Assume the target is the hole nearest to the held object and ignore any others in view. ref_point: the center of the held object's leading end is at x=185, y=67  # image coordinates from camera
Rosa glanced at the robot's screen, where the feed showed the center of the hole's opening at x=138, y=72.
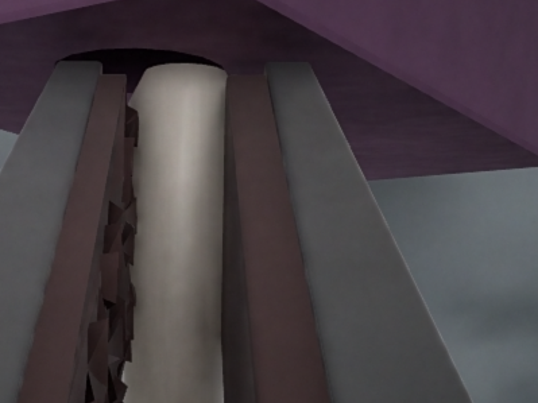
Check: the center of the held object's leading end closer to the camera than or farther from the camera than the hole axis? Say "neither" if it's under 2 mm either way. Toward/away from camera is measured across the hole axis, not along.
Closer
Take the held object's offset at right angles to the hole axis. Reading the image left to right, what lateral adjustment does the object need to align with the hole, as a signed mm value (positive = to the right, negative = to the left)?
-4 mm
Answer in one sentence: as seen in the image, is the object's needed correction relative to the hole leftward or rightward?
Its needed correction is leftward.
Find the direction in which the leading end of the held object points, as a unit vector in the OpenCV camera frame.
[0.03, -1.00, 0.03]
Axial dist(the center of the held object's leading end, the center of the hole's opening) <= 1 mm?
Yes
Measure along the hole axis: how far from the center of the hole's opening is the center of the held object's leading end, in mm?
0 mm
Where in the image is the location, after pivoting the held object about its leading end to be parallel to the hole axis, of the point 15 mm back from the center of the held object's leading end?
x=180, y=249
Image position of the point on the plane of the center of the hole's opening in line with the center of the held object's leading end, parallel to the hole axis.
x=186, y=62
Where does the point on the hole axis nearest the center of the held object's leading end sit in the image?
x=138, y=77
